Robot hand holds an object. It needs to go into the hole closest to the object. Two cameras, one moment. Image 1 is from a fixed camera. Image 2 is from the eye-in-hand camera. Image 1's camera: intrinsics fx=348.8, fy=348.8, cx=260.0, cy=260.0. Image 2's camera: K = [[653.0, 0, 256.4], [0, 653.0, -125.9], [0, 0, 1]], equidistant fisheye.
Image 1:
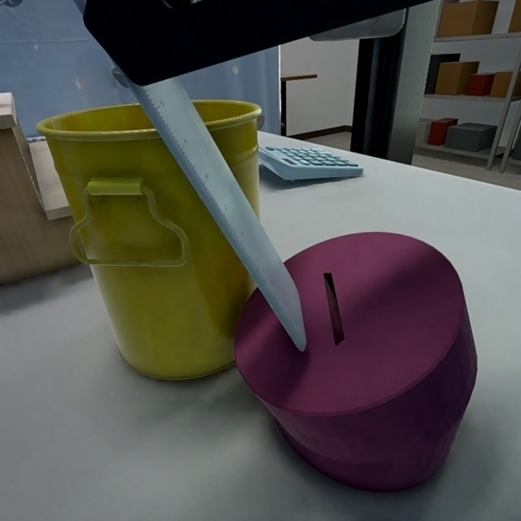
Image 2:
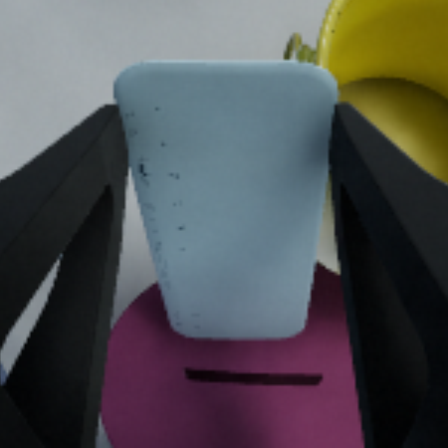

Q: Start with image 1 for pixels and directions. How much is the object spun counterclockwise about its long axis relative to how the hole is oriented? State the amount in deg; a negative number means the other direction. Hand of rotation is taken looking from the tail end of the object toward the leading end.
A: 4
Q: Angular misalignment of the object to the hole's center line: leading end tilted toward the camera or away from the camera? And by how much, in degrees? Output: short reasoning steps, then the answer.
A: If it were straight, the object would be seen about 47° from end-on
It's seen about 48° from end-on
Its tail end leans 48 - 47 = 1° away from the camera, so its leading end points toward the camera
So: toward, 1 deg
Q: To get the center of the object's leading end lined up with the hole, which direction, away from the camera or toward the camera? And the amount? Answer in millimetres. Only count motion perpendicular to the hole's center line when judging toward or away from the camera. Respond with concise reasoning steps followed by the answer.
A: Image 1: leading end at (302, 321), hole at (333, 303)
Image 2: leading end at (238, 338), hole at (252, 378)
Let g be the gap along the axis, d the offset away from image 1's camera, and s the offset to the right in image 1
s ≈ -13.9 mm
In image 1 it looks -1.0 mm out along the axis: 0.73 g + 0.68 d + 0.05 s = -1.0
In image 2 it looks -3.1 mm across the axis (right is positive): 0.99 d + 0.14 s = -3.1
Solving: g = 0.7 mm, d = -1.2 mm
So: away, 1.2 mm
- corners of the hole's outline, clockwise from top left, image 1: (323, 273), (331, 270), (345, 342), (335, 345)
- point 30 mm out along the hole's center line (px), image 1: (303, 246)
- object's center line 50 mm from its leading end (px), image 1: (241, 219)
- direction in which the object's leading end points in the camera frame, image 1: [0.45, 0.74, 0.50]
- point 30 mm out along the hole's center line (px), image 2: (249, 345)
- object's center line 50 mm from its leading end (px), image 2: (233, 266)
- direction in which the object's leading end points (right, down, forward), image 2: [0.00, 0.88, 0.48]
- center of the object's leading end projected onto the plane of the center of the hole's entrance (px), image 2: (238, 339)
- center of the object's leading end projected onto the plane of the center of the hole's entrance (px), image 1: (302, 322)
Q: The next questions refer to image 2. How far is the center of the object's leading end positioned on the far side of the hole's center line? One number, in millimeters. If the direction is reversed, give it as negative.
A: 13.6
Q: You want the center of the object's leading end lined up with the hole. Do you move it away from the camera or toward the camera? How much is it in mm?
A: toward, 13.6 mm
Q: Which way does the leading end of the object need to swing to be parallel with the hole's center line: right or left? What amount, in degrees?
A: right, 1 deg
